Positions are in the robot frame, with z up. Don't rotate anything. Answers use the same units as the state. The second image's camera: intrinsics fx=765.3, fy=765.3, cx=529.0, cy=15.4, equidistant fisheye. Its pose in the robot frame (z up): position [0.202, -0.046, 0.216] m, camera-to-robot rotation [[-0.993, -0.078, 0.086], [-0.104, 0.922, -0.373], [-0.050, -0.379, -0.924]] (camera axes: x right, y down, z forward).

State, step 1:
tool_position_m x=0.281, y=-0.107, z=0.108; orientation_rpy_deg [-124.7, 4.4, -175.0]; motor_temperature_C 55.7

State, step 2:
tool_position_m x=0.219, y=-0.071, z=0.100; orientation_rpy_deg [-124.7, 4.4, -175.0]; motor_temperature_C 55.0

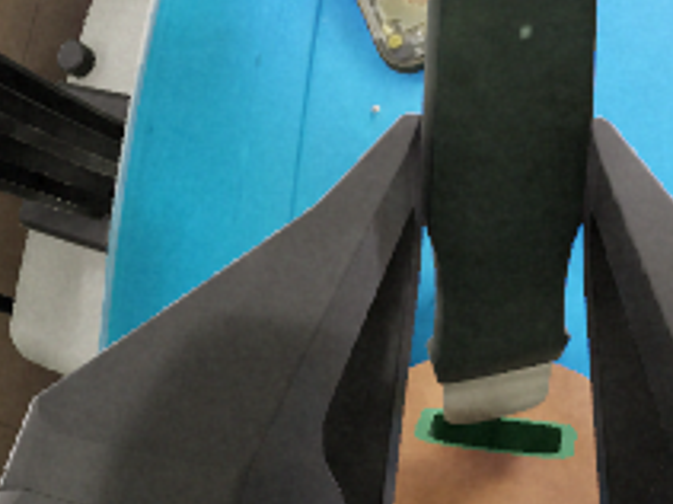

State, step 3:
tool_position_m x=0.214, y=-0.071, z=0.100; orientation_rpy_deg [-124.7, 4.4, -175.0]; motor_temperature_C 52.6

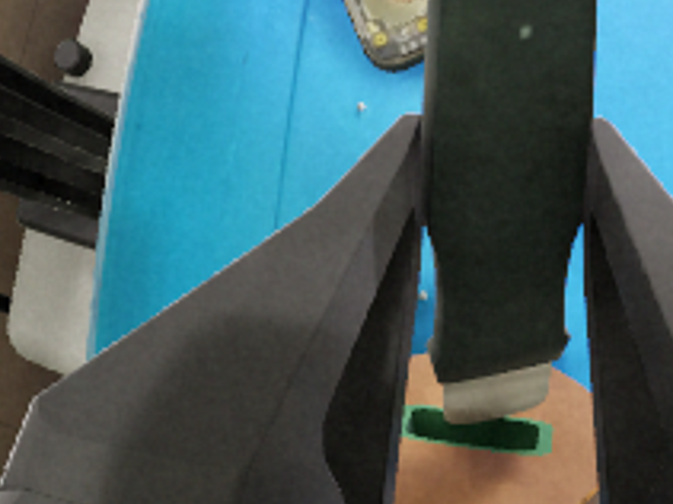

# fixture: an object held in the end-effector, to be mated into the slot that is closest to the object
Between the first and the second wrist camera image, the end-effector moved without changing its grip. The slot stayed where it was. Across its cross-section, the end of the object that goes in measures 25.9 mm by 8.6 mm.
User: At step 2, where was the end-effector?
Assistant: x=0.219, y=-0.071, z=0.100
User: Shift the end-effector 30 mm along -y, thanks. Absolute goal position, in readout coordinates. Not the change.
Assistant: x=0.214, y=-0.101, z=0.100
